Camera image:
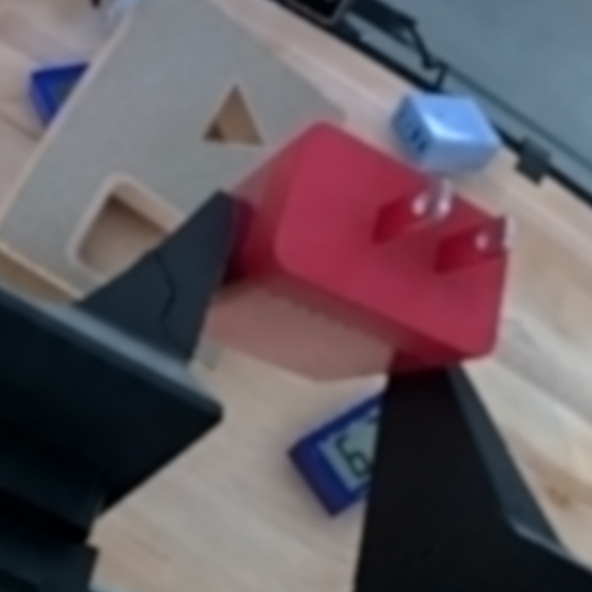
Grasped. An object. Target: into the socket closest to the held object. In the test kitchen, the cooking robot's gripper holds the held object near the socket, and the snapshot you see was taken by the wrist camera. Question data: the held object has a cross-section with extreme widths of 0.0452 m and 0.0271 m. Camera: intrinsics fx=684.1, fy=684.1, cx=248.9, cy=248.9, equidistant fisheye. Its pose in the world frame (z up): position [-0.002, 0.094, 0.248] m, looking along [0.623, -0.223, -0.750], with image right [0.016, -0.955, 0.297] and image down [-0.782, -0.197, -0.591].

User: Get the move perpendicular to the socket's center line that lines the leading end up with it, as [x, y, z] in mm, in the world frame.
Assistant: [6.2, 4.0, 5.6]
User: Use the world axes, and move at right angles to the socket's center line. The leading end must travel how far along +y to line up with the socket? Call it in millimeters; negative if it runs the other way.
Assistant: 4
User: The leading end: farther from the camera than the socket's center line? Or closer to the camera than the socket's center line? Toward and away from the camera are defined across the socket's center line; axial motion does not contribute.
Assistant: Farther
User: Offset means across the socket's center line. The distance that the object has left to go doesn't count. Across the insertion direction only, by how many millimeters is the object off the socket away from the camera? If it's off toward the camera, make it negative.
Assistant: +4 mm
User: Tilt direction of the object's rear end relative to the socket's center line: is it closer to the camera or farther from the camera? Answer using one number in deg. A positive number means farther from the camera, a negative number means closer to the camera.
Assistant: -5
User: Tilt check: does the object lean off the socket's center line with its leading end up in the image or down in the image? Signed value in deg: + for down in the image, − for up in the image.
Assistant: 14
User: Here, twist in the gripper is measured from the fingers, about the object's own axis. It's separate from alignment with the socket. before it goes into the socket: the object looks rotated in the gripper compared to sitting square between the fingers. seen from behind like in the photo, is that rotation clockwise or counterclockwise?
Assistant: counterclockwise
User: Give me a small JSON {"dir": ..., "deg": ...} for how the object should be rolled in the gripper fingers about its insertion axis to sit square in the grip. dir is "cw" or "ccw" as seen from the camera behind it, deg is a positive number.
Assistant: {"dir": "cw", "deg": 7}
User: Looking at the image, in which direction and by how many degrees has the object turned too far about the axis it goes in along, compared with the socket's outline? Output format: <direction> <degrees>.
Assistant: counterclockwise 7
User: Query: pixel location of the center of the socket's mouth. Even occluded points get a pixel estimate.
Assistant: (156, 256)
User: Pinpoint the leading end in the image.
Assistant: (260, 301)
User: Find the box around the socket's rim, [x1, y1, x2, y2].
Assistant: [70, 175, 235, 332]
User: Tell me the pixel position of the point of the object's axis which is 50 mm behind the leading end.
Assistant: (390, 250)
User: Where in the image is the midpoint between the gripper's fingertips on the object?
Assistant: (317, 276)
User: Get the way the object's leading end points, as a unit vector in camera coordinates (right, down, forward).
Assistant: [-0.42, 0.24, 0.88]
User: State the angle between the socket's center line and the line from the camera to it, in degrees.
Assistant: 21°
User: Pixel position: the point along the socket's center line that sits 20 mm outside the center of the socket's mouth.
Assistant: (181, 258)
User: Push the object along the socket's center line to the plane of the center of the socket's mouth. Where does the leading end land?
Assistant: (163, 285)
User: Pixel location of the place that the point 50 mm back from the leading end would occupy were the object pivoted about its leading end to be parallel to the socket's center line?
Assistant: (406, 324)
